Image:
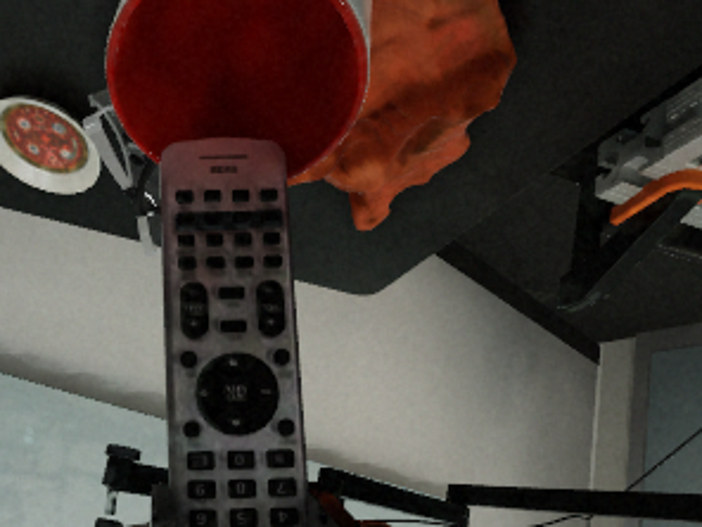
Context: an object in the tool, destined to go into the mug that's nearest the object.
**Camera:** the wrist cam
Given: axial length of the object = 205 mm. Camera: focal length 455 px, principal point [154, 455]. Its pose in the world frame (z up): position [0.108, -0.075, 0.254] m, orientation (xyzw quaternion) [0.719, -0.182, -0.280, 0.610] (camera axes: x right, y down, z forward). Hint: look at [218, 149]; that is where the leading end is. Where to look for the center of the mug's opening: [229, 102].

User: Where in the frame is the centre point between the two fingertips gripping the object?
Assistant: [233, 503]
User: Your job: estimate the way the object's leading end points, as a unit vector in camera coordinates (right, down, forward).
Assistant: [-0.03, -0.99, 0.13]
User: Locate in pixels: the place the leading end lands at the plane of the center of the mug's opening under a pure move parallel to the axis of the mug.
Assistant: [219, 142]
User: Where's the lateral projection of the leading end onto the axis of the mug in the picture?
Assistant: [228, 109]
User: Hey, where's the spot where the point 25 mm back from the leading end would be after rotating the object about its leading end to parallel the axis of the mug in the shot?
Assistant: [207, 208]
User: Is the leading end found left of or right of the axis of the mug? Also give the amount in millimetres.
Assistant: 1 mm left
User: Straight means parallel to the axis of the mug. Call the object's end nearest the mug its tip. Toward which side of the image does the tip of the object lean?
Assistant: Left
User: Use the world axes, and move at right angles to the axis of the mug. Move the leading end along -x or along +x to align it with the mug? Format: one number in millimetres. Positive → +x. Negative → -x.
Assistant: 12
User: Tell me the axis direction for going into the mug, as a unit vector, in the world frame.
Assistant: [0.00, 0.00, -1.00]
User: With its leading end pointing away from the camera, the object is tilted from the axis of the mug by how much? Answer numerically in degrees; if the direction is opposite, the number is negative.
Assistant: 2
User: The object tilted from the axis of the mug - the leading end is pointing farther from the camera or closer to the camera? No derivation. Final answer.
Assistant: farther
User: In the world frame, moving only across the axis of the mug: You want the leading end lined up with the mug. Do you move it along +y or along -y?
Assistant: +y
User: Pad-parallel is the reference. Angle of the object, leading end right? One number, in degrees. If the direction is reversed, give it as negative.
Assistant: 0
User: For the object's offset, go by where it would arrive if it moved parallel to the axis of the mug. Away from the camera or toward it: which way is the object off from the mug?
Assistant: away
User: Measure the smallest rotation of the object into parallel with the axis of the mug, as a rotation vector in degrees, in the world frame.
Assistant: [-6, -10, 0]
